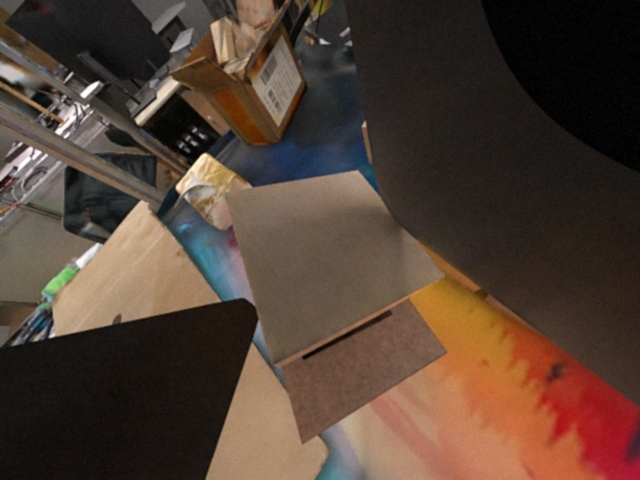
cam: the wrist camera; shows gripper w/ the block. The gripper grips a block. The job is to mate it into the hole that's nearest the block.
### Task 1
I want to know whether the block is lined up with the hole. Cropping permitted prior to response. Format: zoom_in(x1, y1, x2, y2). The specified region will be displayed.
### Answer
zoom_in(140, 220, 400, 480)
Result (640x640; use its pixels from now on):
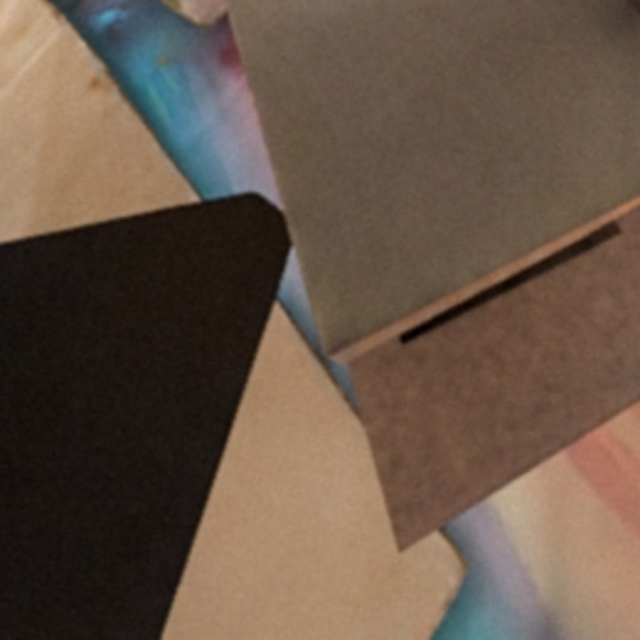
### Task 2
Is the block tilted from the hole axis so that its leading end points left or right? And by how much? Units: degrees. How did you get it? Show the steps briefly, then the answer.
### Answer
Leading end at (418, 176)
50 mm back along its center line: (456, 66)
If it were straight, that would be at (413, 59)
The difference has a component of 43.4 px right
At about 6.44 px/mm, that's 43.4 / 6.44 = 6.7 mm
Its rear end leans asin(6.7 / 50) = 8° that way, so its leading end points left
Final answer: left, 8°
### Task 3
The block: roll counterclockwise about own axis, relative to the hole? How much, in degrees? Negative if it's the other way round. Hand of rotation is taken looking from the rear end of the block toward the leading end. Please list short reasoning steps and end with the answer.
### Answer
Across its leading end, its midline runs from (297, 224) to (518, 135)
Matched to the hole, that would run from (296, 221) to (520, 138)
So it's rolled about 1° counterclockwise
Final answer: 1
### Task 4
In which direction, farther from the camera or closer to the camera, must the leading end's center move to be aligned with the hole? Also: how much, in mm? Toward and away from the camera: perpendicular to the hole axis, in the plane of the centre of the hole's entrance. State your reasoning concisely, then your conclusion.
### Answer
Leading end at (418, 176), hole at (466, 175)
Gap along the axis ≈ 10.1 mm
Pushed straight in, it lands at (419, 190)
Its miss has a component of 18.7 px closer to the camera
Scale that way ≈ 3.73 px/mm
Offset = 18.7 / 3.73 = 5.0 mm
Final answer: farther, 5.0 mm
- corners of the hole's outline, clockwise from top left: (327, 125), (511, 58), (622, 232), (401, 346)
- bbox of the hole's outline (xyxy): [327, 58, 622, 346]
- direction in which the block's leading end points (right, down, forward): [-0.16, 0.56, 0.81]
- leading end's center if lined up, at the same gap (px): (469, 160)
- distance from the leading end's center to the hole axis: 13.1 mm
